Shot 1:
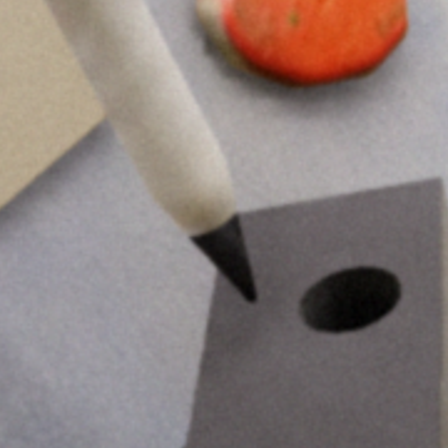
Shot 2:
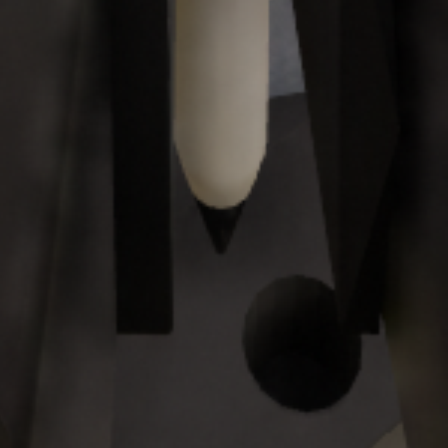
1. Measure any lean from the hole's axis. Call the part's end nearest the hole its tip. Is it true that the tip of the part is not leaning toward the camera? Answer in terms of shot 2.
No

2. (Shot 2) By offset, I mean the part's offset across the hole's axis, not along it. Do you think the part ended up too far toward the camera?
No

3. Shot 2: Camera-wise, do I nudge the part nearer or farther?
nearer

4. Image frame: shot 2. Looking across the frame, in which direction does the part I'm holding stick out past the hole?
To the left.

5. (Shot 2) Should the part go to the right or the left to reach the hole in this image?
The right

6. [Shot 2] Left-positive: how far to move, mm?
-9.1 mm
